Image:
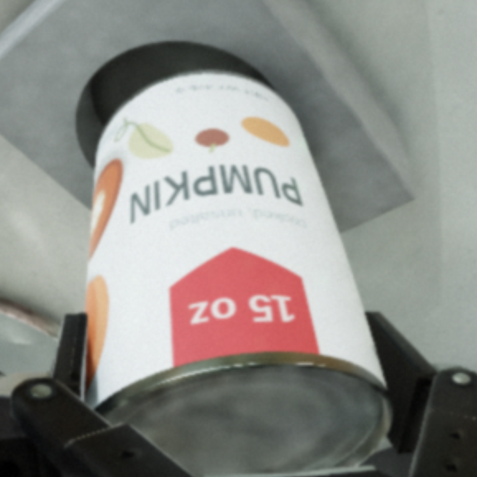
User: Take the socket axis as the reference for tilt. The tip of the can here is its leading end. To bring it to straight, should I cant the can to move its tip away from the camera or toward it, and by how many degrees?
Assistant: Tip toward the camera, 4°
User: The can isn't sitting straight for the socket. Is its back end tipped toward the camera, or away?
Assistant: Toward
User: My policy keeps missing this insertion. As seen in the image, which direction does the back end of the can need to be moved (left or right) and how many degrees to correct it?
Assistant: Left, 10 degrees
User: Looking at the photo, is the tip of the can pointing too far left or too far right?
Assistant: It's pointing too far left.
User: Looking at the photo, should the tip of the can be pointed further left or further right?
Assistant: It should be pointed further right.
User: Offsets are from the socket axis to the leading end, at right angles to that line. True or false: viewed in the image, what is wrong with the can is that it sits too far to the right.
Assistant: True
